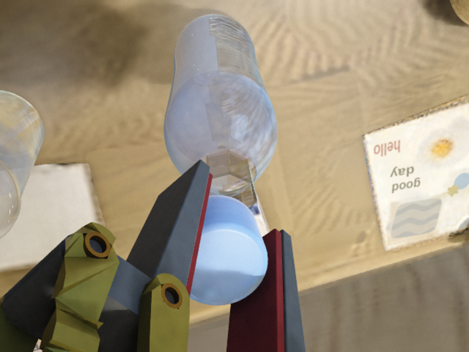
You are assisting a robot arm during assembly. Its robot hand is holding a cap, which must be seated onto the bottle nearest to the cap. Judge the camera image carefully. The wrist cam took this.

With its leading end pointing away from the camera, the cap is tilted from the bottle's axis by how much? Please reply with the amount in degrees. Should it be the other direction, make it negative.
10

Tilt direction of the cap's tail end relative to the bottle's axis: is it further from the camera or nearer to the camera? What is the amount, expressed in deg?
10° nearer

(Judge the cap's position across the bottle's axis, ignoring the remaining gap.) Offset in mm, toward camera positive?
5.3 mm

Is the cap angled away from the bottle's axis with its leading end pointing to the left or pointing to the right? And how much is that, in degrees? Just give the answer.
5° left

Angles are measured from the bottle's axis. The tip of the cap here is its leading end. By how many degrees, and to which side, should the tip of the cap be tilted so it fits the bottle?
5° to the right
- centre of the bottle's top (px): (226, 198)
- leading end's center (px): (214, 234)
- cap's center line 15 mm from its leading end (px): (218, 255)
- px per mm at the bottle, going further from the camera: 1.9
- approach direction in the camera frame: [-0.06, -0.53, 0.85]
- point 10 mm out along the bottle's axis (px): (227, 212)
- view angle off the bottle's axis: 35°
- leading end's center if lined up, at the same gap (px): (230, 244)
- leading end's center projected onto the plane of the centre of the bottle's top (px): (212, 188)
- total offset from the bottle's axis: 7.7 mm
